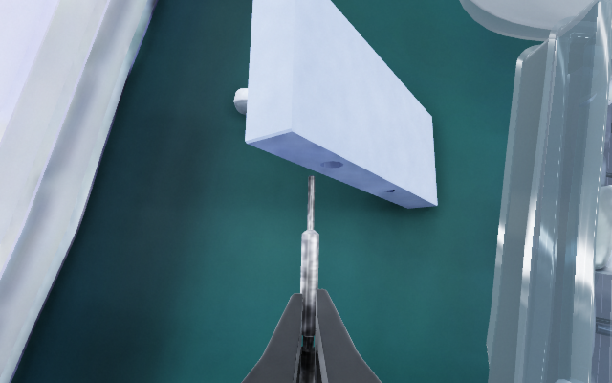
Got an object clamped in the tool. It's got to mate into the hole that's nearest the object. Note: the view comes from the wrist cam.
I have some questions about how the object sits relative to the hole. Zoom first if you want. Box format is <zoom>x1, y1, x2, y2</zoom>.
<zoom>240, 130, 360, 250</zoom>
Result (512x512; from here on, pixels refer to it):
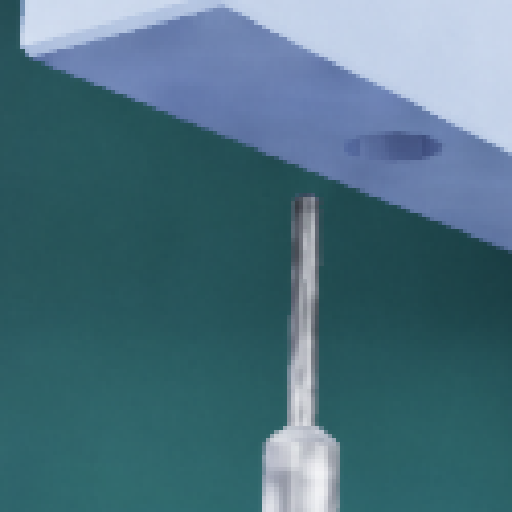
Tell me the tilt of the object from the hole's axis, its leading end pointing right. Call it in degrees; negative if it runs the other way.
1
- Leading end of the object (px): x=307, y=194
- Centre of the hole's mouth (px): x=393, y=147
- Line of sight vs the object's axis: 83 degrees
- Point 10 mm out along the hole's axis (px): x=393, y=275
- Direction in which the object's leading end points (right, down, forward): [0.02, -1.00, 0.08]
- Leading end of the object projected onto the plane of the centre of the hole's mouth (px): x=307, y=154
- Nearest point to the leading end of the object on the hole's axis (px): x=393, y=187
